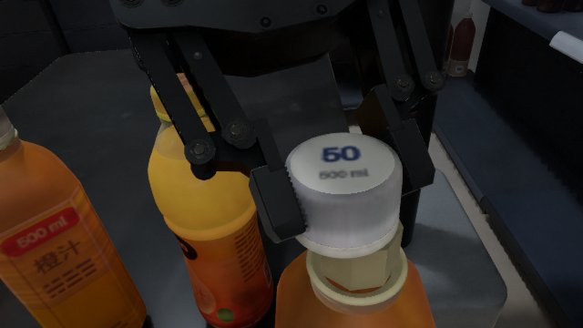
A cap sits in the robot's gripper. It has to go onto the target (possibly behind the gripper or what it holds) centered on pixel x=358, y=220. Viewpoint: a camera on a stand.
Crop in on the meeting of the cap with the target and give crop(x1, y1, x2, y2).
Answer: crop(220, 108, 440, 328)
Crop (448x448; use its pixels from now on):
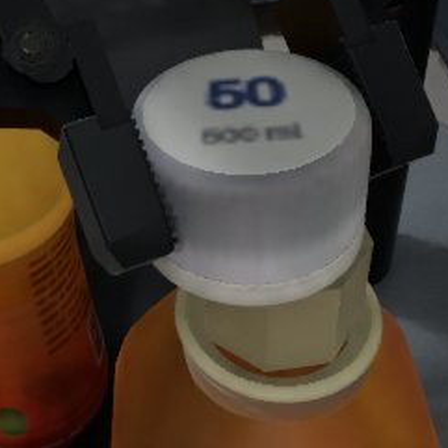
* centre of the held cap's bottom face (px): (249, 220)
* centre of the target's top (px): (280, 229)
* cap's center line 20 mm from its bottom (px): (246, 110)
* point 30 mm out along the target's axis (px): (289, 62)
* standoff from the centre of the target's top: 0.28 cm
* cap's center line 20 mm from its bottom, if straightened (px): (251, 112)
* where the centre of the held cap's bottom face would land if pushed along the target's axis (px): (249, 233)
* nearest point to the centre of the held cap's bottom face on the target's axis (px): (281, 216)

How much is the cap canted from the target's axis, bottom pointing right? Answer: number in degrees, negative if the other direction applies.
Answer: 2

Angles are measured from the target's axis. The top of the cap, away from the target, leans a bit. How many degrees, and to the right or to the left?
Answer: 2° to the left

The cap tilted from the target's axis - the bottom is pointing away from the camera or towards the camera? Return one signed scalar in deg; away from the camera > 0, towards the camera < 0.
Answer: -1

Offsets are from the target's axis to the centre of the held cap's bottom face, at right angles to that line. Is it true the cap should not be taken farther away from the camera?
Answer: No

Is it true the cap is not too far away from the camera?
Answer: Yes
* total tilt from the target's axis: 2°
